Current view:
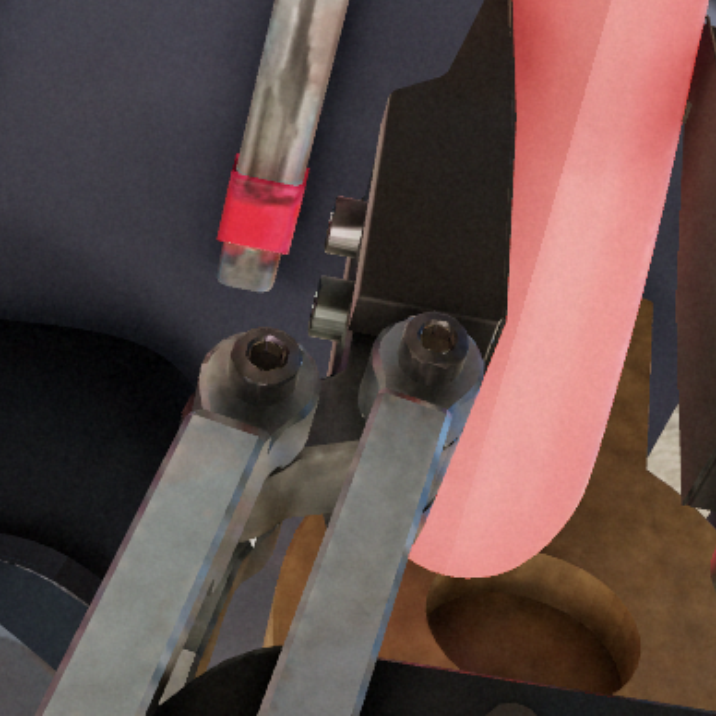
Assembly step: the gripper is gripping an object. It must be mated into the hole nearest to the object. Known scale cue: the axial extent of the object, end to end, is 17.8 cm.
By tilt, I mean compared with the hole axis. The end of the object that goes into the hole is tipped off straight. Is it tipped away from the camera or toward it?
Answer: toward
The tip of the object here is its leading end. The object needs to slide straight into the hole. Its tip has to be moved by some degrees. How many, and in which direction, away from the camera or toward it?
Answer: 8 degrees, away from the camera.
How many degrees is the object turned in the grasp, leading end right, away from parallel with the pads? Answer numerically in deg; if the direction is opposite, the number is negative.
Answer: +2
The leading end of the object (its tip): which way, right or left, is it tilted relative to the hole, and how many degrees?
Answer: Right, 2°
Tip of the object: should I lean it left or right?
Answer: Left.
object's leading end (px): (451, 544)
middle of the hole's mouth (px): (534, 623)
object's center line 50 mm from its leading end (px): (530, 247)
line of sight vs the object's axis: 47°
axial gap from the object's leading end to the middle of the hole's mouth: 10.6 mm
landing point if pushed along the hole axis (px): (436, 591)
